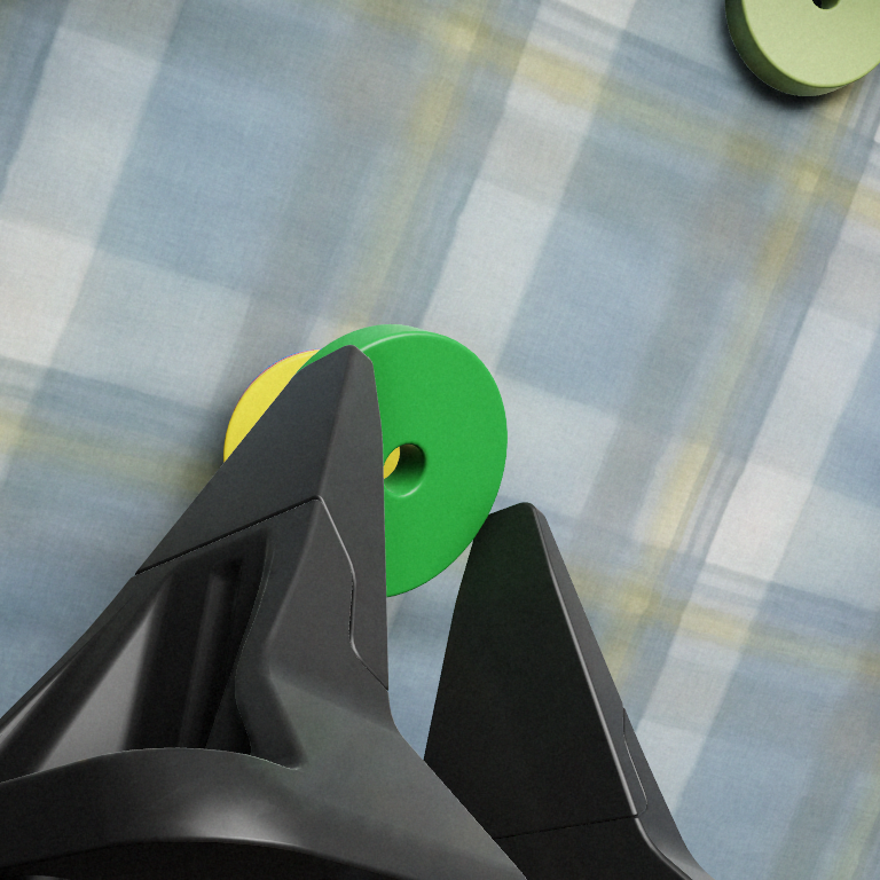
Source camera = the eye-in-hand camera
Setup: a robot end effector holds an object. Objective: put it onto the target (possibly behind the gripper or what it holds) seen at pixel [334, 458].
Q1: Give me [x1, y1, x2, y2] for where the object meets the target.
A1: [90, 150, 510, 570]
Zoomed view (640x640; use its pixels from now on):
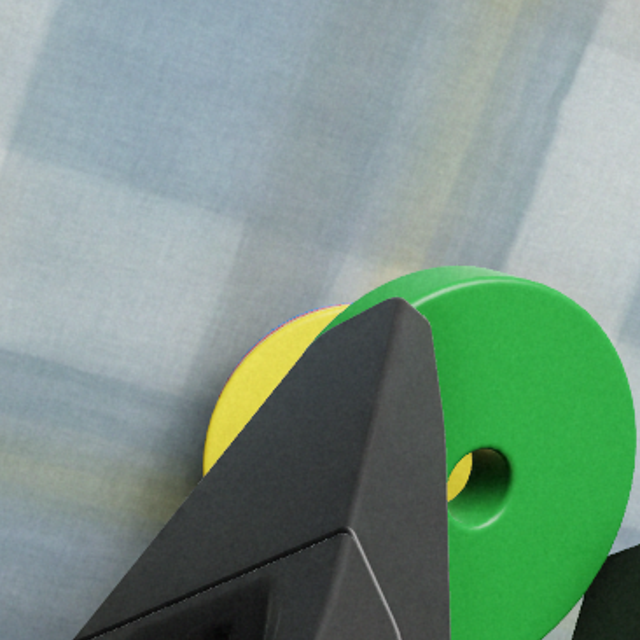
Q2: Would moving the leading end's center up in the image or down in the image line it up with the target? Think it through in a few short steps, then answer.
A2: Leading end at [438, 467], target at [372, 470]
Gap along the axis ≈ 32.8 mm
Pushed straight on, it lands at [405, 434]
Its miss has a component of 35.1 px up in the image
Scale that way ≈ 7.62 px/mm
Offset = 35.1 / 7.62 = 4.6 mm
Final answer: Down
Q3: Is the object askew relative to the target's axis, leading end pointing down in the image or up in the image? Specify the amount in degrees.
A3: 10 deg up
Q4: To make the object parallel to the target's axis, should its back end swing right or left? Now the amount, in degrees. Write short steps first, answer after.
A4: Leading end at [438, 467]
10 mm back along its center line: [494, 494]
If it were straight, that would be at [451, 481]
The difference has a component of 44.5 px right
At about 10.0 px/mm, that's 44.5 / 10.0 = 4.4 mm
Its back end leans asin(4.4 / 10) = 26° that way, so its leading end points left
Final answer: 26 deg left
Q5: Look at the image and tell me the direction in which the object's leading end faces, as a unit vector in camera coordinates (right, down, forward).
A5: [-0.61, -0.26, 0.75]
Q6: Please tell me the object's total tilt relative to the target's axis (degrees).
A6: 28
